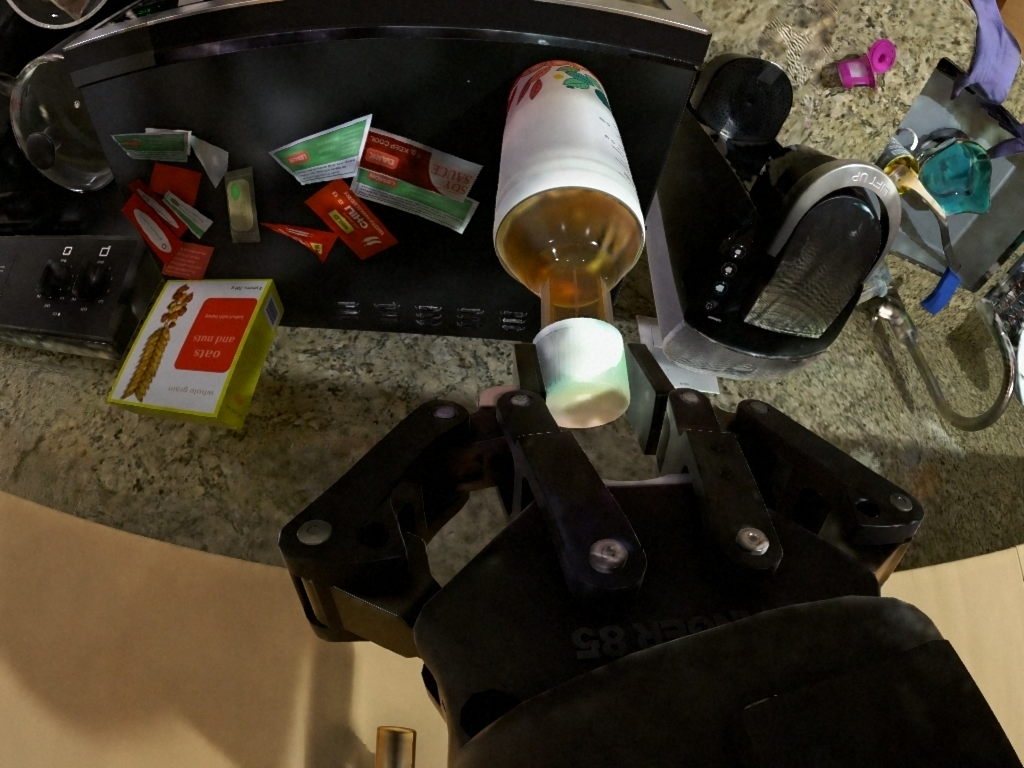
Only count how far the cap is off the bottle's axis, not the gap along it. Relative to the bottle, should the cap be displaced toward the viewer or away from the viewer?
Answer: Away from the viewer
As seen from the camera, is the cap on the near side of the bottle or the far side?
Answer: near
